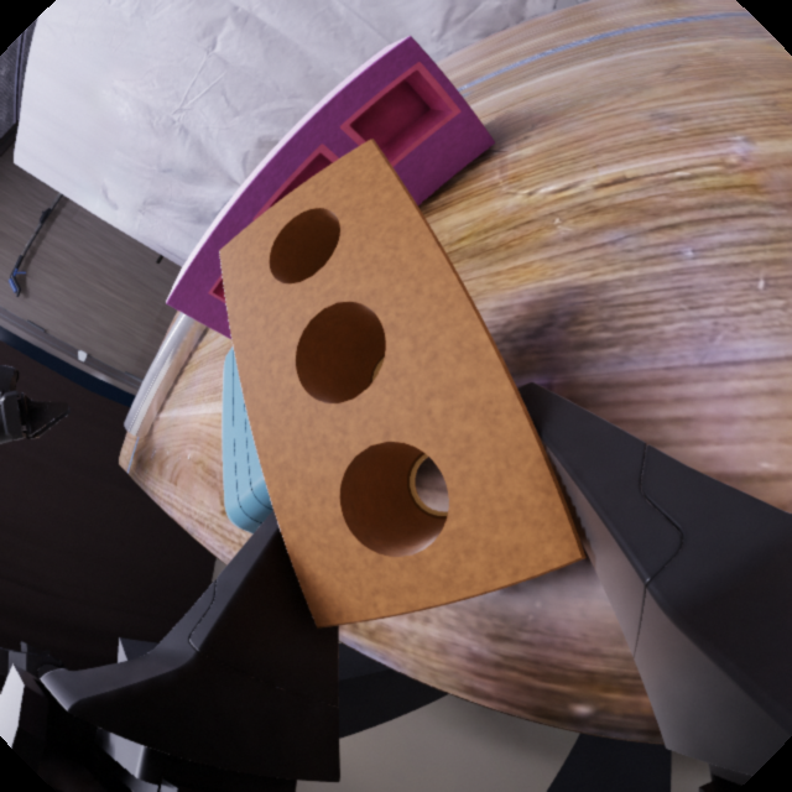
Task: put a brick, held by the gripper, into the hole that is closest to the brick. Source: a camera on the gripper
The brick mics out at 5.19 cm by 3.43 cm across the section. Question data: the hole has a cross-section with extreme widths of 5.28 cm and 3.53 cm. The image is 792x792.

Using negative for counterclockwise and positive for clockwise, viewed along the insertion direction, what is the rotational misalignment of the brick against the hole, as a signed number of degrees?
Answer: +9°
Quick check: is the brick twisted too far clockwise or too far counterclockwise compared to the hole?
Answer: clockwise
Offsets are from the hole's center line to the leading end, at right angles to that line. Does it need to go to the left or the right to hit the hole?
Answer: right
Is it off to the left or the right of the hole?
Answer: left
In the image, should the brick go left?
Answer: No
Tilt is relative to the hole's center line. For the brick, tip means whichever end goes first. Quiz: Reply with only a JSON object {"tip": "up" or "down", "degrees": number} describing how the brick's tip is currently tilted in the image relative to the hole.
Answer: {"tip": "up", "degrees": 23}
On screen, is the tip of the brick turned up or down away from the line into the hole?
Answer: up
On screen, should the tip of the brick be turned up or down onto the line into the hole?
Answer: down
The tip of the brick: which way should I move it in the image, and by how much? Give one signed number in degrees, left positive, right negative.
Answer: -6°
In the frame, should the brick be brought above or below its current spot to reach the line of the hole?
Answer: Below
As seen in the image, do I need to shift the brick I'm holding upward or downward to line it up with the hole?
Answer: downward
